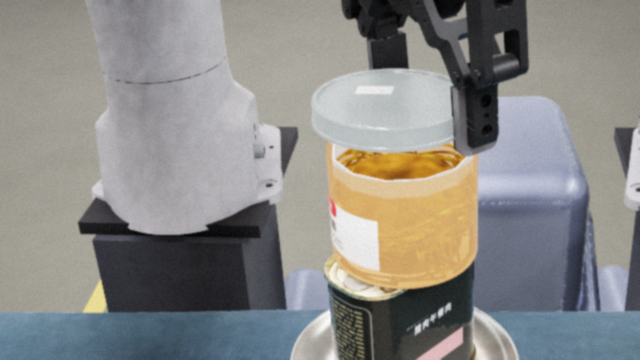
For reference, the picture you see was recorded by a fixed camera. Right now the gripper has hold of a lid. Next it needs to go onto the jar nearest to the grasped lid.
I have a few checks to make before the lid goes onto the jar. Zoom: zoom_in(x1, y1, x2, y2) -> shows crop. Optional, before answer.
zoom_in(230, 0, 550, 320)
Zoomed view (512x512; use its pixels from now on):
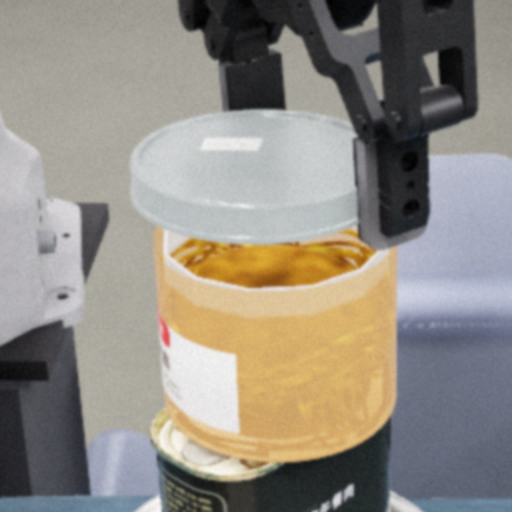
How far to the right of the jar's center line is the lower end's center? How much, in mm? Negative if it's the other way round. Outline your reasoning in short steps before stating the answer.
Lower end at (258, 189), jar at (274, 235)
Gap along the axis ≈ 18.7 mm
Pushed straight on, it lands at (259, 239)
Its miss has a component of 14.5 px to the left
Scale that way ≈ 2.95 px/mm
Offset = 14.5 / 2.95 = 4.9 mm
=> -4.9
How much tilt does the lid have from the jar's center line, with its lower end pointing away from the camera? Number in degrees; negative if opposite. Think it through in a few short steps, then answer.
If it were straight, the lid would be seen about 65° from end-on
It's seen about 67° from end-on
Its top leans 67 - 65 = 2° further from the camera, so its lower end points nearer to the camera
=> -2
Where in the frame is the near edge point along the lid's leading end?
(259, 245)
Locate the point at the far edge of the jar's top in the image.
(272, 187)
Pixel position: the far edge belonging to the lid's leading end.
(257, 142)
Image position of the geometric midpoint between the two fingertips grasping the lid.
(321, 203)
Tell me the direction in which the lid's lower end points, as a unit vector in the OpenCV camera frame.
[0.04, 0.89, 0.46]
